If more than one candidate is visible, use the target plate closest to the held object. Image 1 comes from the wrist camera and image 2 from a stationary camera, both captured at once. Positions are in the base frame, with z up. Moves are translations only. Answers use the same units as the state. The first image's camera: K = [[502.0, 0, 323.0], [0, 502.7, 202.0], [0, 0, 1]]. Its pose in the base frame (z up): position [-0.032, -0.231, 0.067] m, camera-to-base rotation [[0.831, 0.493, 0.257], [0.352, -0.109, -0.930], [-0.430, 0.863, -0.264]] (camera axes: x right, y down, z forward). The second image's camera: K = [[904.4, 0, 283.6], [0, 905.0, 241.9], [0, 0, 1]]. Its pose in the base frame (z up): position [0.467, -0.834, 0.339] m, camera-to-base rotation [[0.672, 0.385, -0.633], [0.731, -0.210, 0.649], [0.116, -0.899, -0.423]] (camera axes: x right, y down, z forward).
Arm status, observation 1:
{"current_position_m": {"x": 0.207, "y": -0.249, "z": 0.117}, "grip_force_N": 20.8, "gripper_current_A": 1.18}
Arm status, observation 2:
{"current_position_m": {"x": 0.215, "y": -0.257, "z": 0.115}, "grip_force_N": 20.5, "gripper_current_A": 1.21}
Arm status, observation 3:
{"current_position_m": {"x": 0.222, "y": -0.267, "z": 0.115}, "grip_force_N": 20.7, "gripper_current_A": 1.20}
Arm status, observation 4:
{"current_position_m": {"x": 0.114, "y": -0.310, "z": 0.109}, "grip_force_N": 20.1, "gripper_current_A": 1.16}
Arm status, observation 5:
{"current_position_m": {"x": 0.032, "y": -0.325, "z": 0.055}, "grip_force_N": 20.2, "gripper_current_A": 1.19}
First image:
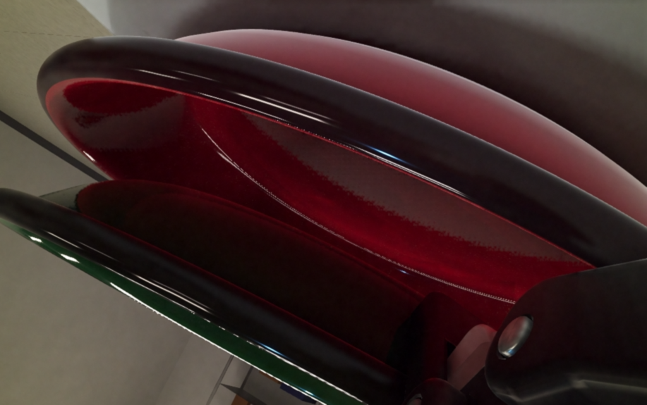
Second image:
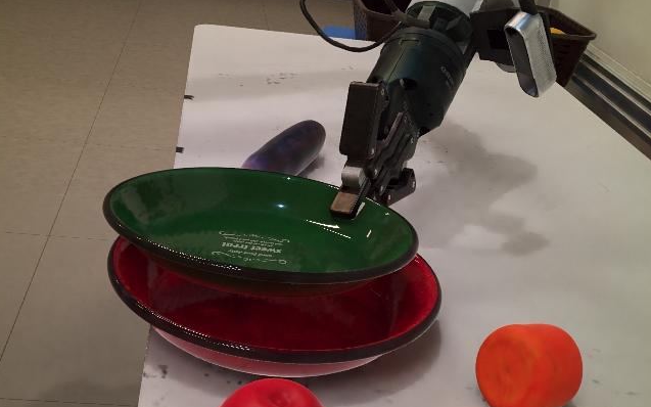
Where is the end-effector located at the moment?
{"x": 0.032, "y": -0.325, "z": 0.055}

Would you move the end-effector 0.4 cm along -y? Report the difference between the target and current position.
{"x": 0.000, "y": -0.004, "z": 0.000}

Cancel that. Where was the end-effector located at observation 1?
{"x": 0.207, "y": -0.249, "z": 0.117}
